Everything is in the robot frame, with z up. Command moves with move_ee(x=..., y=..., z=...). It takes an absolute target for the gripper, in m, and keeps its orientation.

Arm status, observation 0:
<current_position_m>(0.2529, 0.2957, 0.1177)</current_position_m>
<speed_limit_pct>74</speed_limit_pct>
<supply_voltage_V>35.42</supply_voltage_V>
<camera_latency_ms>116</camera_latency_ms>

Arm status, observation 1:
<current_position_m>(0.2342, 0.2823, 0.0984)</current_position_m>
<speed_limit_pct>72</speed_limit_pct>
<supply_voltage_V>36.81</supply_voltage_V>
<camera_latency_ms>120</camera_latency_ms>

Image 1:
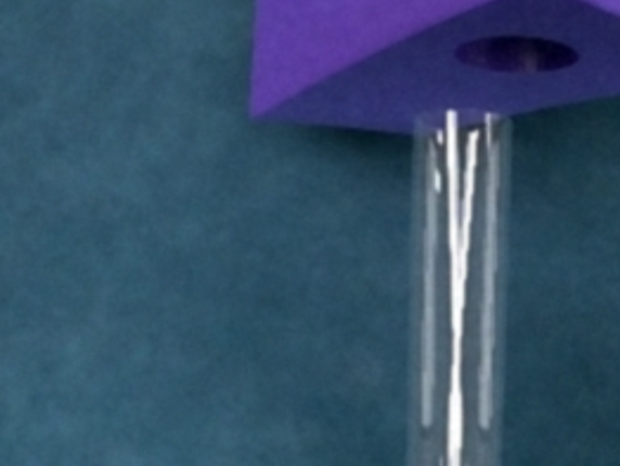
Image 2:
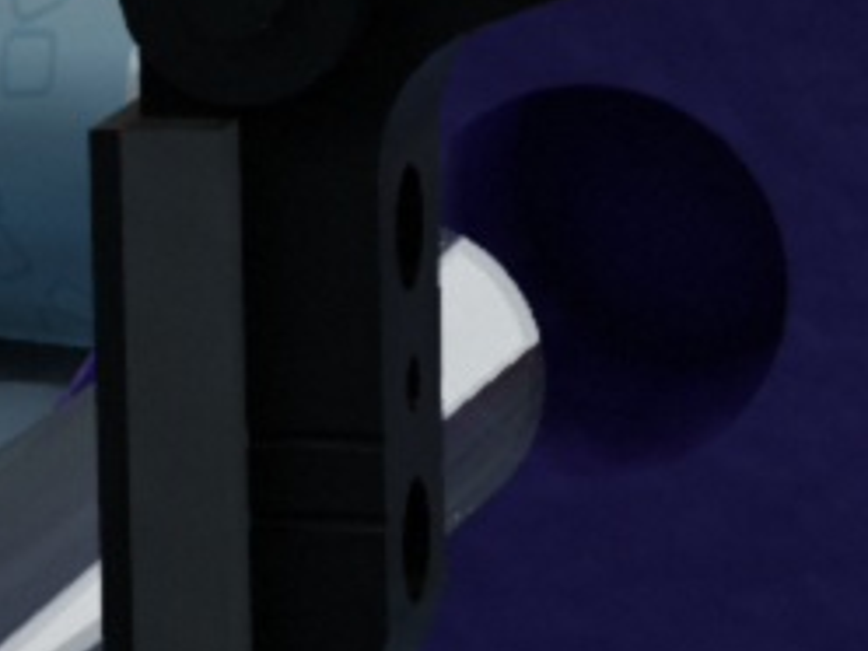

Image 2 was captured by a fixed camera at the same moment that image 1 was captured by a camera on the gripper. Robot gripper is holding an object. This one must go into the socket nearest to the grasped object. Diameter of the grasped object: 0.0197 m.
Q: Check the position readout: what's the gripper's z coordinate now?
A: 0.0984
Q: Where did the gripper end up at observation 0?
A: (0.2529, 0.2957, 0.1177)
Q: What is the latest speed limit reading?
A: 72%
